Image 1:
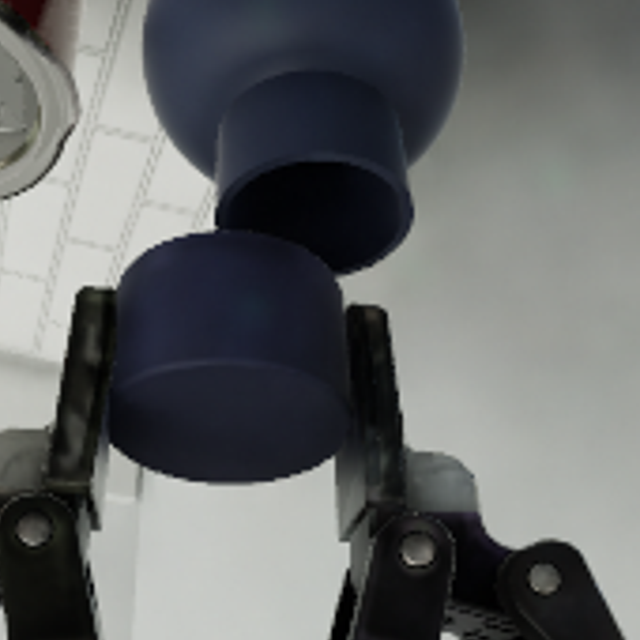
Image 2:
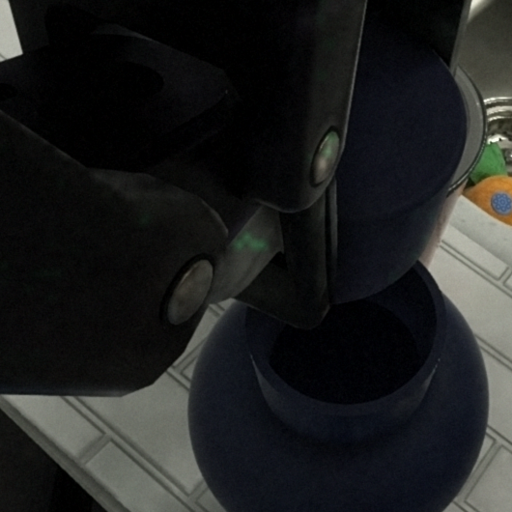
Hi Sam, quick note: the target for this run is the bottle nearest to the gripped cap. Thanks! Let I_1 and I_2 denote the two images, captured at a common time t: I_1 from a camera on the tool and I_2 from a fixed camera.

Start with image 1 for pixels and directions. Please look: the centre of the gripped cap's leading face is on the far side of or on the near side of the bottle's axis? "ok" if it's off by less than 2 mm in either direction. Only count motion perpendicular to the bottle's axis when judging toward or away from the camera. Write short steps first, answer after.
Image 1: leading end at (229, 304), bottle at (314, 222)
Image 2: leading end at (319, 200), bottle at (349, 317)
Let g be the gap along the axis, d the offset away from image 1's camera, and s the offset to the right in image 1
s ≈ -15.9 mm
In image 1 it looks 14.3 mm out along the axis: 0.77 g + 0.63 d + 0.04 s = 14.3
In image 2 it looks -6.5 mm across the axis (right is positive): -0.95 d - 0.3 s = -6.5
Solving: g = 9.7 mm, d = 11.9 mm
=> Far side
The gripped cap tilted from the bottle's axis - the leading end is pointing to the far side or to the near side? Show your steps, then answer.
Leading end at (229, 304)
20 mm back along its center line: (226, 395)
If it were straight, that would be at (227, 399)
The difference has a component of 3.8 px to the near side
At about 2.67 px/mm, that's 3.8 / 2.67 = 1.4 mm
Its back end leans asin(1.4 / 20) = 4° that way, so its leading end points to the far side
=> Far side
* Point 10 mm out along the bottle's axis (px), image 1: (317, 266)
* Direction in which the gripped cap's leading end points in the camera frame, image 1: [-0.01, -0.63, 0.78]
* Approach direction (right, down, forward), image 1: [-0.01, -0.68, 0.73]
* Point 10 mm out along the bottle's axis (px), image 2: (350, 293)
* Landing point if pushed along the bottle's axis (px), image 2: (320, 228)
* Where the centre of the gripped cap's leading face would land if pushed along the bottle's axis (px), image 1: (230, 262)
